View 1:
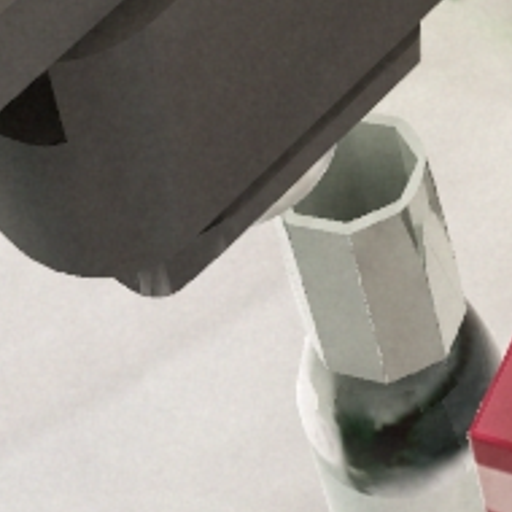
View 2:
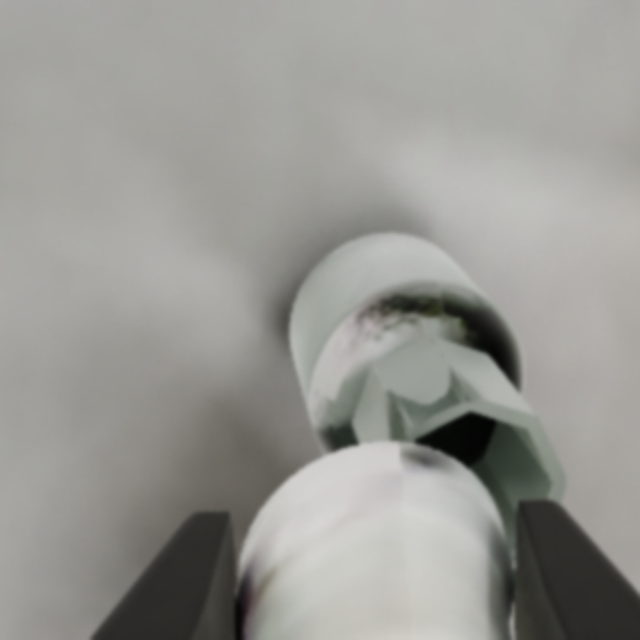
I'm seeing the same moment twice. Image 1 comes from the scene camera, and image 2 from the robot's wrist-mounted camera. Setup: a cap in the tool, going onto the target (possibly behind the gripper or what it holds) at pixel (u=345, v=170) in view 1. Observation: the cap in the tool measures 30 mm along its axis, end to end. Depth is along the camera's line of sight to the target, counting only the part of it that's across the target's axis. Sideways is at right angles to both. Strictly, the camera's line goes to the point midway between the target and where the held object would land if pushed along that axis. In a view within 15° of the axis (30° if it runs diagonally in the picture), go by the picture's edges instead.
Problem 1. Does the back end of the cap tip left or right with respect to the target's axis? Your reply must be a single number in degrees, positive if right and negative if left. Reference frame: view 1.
-2
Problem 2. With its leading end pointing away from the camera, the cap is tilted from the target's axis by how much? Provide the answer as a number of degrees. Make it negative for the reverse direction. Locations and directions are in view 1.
7
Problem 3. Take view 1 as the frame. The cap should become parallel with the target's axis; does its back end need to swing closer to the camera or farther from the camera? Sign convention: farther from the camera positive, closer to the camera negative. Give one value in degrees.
7
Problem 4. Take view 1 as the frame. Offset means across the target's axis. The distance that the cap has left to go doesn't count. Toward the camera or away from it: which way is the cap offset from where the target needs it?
Toward
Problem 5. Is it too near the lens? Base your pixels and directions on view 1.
Yes
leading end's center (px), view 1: (237, 136)
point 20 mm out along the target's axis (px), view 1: (307, 22)
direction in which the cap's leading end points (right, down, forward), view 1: [0.28, 0.65, 0.71]
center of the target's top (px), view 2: (473, 489)
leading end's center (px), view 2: (371, 560)
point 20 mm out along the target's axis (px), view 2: (521, 576)
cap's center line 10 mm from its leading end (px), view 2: (375, 624)
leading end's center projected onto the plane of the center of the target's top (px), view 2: (353, 500)
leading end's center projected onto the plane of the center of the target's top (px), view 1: (267, 237)
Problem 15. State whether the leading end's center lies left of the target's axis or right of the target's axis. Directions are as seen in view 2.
left
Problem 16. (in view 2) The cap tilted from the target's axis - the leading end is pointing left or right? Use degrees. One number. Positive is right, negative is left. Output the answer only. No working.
7
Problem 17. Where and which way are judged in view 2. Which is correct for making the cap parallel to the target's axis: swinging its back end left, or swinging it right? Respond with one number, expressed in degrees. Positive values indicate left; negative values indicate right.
-7
